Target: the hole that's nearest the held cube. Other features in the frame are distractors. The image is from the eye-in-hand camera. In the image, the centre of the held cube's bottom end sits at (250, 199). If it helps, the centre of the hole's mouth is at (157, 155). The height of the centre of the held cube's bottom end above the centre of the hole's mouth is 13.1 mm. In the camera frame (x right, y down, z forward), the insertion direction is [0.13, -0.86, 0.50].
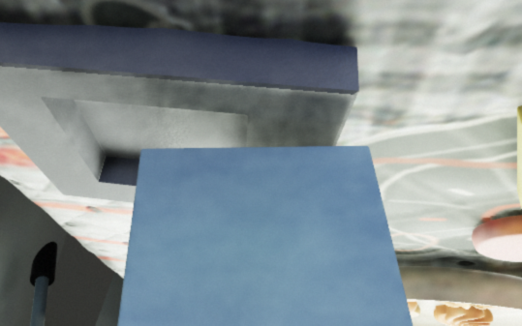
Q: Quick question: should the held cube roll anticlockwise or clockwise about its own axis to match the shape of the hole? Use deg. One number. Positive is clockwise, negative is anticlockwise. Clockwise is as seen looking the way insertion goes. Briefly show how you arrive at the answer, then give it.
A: Across its leading end, its midline runs from (157, 200) to (344, 198)
Matched to the hole, that would run from (157, 200) to (344, 198)
So it's rolled about 0°
So: 0

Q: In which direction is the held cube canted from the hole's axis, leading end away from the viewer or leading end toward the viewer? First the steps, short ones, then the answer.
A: If it were straight, the held cube would be seen about 69° from end-on
It's seen about 63° from end-on
Its rear end leans 69 - 63 = 6° toward the viewer, so its leading end points away from the viewer
So: Away

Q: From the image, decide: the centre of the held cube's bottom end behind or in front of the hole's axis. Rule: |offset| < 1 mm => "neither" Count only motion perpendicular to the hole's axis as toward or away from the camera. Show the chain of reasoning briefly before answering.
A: Leading end at (250, 199), hole at (157, 155)
Gap along the axis ≈ 13.1 mm
Pushed straight in, it lands at (253, 162)
Its miss has a component of 7.6 px toward the viewer
Scale that way ≈ 1.3 px/mm
Offset = 7.6 / 1.3 = 5.8 mm
So: In front

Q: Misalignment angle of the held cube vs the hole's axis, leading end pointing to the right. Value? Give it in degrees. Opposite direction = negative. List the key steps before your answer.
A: Leading end at (250, 199)
30 mm back along its center line: (254, 297)
If it were straight, that would be at (240, 298)
The difference has a component of 11.9 px to the right
At about 3.58 px/mm, that's 11.9 / 3.58 = 3.3 mm
Its rear end leans asin(3.3 / 30) = 6° that way, so its leading end points to the left
So: -6

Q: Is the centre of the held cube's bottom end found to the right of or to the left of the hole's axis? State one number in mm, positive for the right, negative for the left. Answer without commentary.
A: 32.4

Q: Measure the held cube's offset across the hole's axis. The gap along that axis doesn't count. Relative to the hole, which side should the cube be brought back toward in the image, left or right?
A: Left

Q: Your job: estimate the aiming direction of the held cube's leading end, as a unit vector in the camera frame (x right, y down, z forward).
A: [0.01, -0.81, 0.59]
